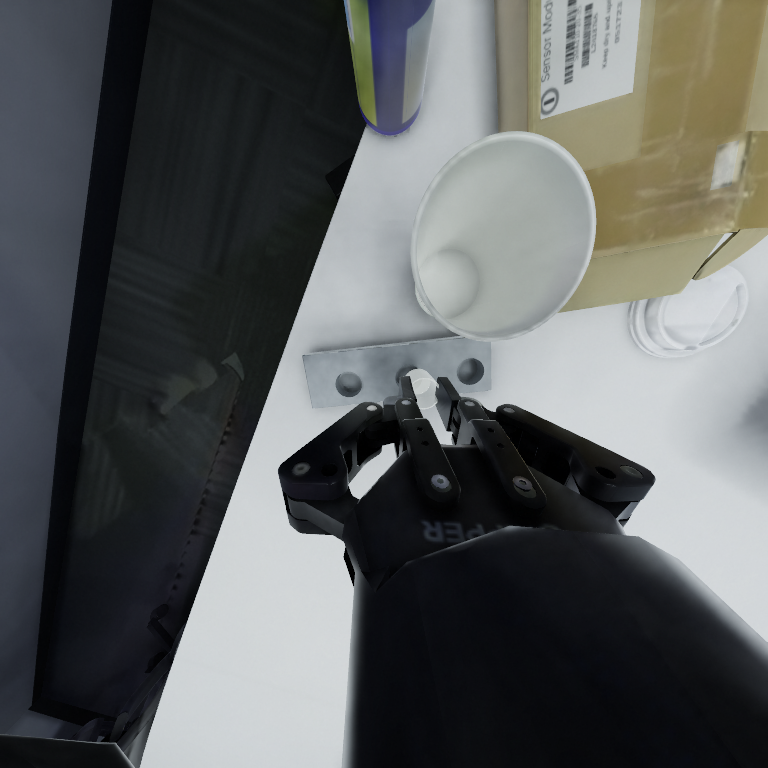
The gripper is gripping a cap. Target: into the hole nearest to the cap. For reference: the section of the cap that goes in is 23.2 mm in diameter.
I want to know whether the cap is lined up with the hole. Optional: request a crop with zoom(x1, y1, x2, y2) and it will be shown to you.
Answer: zoom(360, 320, 460, 420)
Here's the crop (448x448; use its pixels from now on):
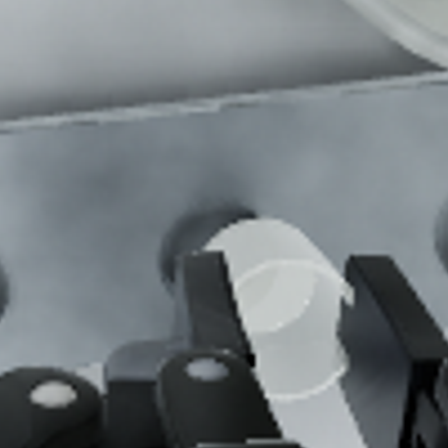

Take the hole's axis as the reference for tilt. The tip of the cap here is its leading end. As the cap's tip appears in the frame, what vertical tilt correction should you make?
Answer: Tip tilted down

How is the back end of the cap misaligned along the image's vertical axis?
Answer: Tilted down

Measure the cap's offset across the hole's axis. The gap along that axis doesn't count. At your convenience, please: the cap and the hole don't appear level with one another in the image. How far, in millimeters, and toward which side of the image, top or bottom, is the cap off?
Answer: Toward the top, 2.7 mm

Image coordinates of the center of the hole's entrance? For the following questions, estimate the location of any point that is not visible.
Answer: [218, 261]

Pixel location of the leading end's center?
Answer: [257, 277]

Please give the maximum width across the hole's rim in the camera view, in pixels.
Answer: 121 px

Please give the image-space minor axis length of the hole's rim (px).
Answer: 116 px

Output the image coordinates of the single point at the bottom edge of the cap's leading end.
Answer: [254, 336]

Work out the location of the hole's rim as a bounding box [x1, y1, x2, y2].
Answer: [158, 201, 279, 318]

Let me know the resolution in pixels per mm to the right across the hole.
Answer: 4.9

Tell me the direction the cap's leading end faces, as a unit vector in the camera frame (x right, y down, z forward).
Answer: [-0.02, -0.30, 0.95]

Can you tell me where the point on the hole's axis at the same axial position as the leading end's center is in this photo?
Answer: [230, 291]
